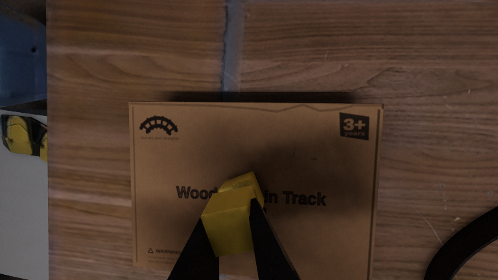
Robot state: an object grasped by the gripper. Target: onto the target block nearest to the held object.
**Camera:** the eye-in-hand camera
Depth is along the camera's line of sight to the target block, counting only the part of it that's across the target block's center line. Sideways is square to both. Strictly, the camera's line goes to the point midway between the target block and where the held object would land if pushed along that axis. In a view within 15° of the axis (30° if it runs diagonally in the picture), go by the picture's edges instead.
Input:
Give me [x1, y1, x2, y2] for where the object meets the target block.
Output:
[180, 130, 280, 230]
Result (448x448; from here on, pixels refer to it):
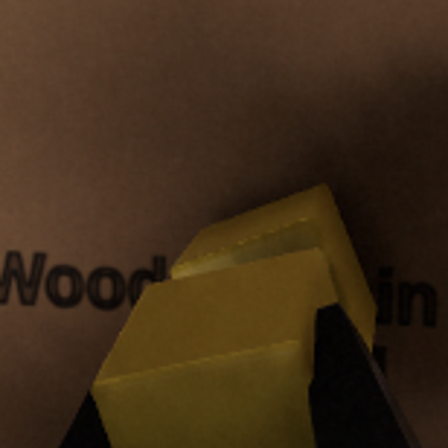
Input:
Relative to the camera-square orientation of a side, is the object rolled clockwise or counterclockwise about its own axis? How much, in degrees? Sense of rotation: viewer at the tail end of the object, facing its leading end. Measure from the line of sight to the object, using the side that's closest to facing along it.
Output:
31.1° counterclockwise
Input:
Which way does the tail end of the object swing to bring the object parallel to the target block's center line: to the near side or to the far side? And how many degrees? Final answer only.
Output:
8.6° to the near side
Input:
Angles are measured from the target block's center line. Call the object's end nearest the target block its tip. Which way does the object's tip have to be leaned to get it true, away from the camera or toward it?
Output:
Away
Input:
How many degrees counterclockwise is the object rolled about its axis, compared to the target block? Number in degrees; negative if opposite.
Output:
-6.6
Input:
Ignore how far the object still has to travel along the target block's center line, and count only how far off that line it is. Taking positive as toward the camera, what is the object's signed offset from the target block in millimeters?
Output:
+4 mm
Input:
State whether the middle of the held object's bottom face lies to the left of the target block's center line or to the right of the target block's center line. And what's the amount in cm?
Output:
0.0 cm
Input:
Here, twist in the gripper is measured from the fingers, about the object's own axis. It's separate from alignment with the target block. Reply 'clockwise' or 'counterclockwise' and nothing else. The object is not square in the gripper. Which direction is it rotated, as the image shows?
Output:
clockwise
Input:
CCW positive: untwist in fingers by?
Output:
+6.1°
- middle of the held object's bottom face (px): (258, 347)
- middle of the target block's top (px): (269, 316)
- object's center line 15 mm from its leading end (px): (240, 410)
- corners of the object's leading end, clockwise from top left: (143, 283), (322, 244), (372, 410), (198, 443)
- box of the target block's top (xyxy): [166, 215, 373, 415]
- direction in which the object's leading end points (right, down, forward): [0.11, -0.24, 0.96]
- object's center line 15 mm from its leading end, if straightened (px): (240, 392)
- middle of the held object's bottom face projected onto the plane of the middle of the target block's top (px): (280, 293)
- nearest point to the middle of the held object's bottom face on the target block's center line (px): (245, 373)
